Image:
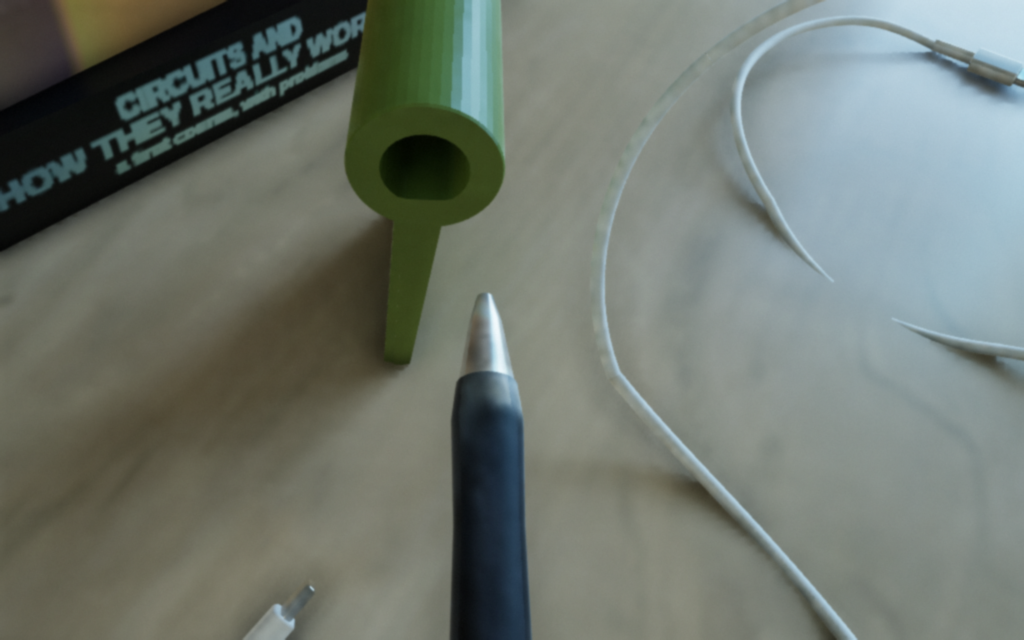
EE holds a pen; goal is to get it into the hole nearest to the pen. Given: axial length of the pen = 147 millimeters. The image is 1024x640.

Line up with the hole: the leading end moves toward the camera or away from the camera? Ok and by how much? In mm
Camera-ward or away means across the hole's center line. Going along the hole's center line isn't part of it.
5.2 mm toward
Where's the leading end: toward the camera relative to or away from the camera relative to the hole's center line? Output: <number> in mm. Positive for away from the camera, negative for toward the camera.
+5.2
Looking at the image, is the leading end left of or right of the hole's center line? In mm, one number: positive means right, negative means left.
+10.6
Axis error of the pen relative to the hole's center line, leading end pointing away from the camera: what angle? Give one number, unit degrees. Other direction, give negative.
-7
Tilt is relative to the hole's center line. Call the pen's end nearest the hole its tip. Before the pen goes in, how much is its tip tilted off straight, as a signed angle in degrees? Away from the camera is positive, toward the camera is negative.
-7°
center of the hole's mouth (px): (425, 171)
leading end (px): (485, 297)
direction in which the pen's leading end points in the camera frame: [-0.01, -0.85, 0.53]
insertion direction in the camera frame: [-0.02, -0.78, 0.63]
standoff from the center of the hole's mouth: 23.7 mm
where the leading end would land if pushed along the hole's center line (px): (484, 195)
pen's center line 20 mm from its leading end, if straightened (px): (485, 401)
